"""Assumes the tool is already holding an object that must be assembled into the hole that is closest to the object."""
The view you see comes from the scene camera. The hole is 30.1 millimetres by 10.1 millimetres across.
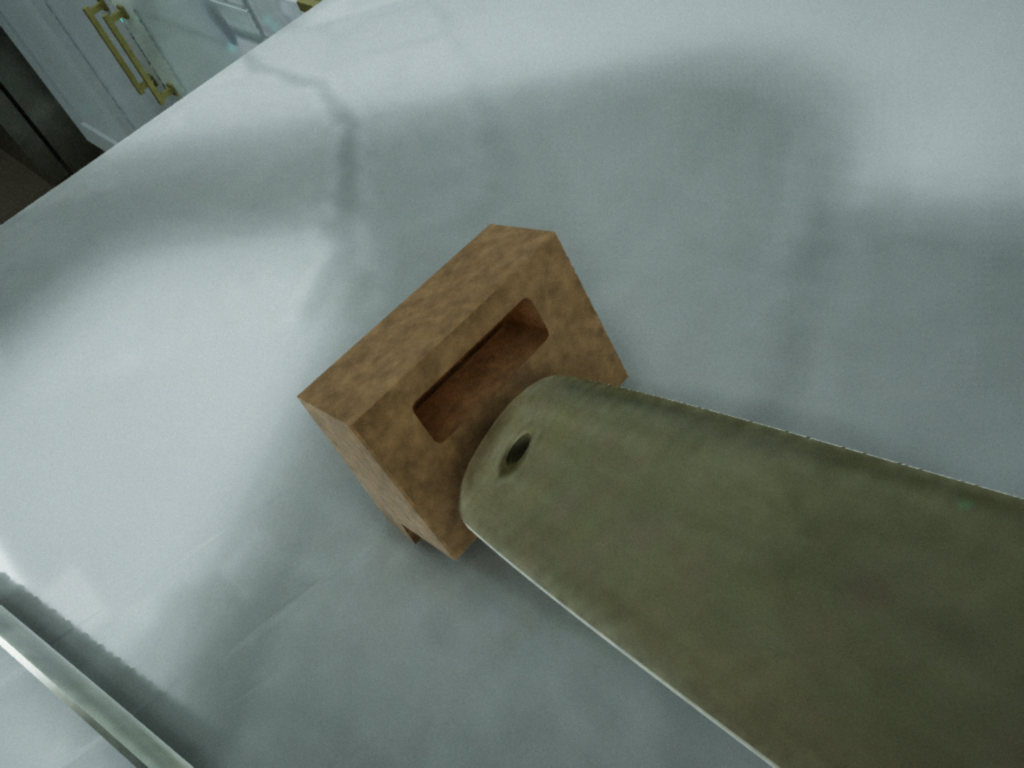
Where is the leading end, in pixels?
x=502, y=445
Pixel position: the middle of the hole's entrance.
x=484, y=369
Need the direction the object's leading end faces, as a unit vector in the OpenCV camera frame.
[-0.32, -0.09, 0.94]
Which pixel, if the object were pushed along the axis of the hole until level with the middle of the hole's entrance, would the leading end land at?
x=484, y=437
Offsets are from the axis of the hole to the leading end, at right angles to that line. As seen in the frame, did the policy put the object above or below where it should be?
Below
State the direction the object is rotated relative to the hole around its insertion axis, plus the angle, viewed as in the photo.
counterclockwise, 16°
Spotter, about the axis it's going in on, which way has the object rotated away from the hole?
Counterclockwise
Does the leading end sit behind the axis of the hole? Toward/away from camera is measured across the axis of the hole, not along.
yes
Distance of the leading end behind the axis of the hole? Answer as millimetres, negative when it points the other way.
+6.0
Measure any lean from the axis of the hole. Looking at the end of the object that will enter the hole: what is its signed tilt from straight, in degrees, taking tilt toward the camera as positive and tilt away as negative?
-20°
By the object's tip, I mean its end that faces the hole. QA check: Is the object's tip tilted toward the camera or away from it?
The tip is tilted 20° away from the camera.
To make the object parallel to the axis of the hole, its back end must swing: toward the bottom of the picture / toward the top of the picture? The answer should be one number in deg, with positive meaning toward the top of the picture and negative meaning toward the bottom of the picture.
-1
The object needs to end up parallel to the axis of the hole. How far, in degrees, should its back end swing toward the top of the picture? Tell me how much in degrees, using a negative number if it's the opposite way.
-1
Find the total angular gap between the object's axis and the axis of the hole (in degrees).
20°
